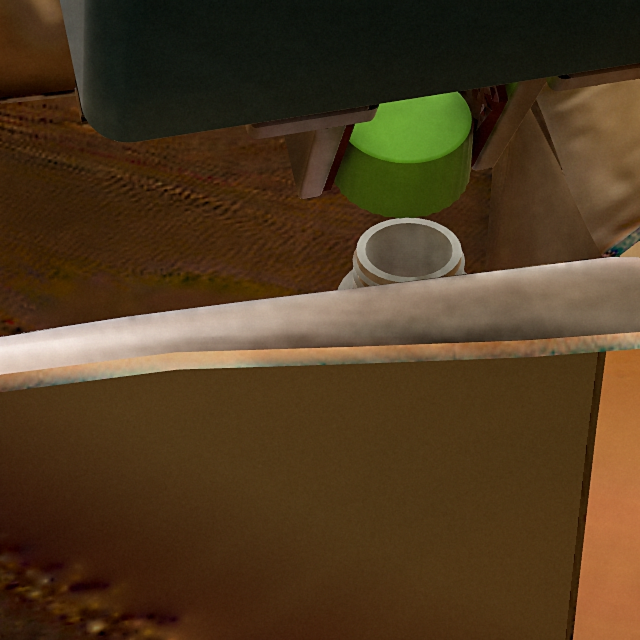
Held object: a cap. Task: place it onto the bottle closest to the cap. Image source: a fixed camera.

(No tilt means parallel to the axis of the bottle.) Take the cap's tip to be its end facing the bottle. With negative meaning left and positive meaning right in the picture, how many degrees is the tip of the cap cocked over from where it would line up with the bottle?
-2°
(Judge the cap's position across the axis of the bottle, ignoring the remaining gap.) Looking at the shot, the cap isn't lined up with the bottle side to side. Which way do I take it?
Right
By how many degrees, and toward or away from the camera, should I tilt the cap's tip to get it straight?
8 degrees, toward the camera.
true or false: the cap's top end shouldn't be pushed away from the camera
false
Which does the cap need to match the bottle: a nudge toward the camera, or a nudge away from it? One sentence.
It needs a nudge away from the camera.
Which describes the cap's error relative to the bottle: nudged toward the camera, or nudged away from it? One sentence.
It's nudged toward the camera.
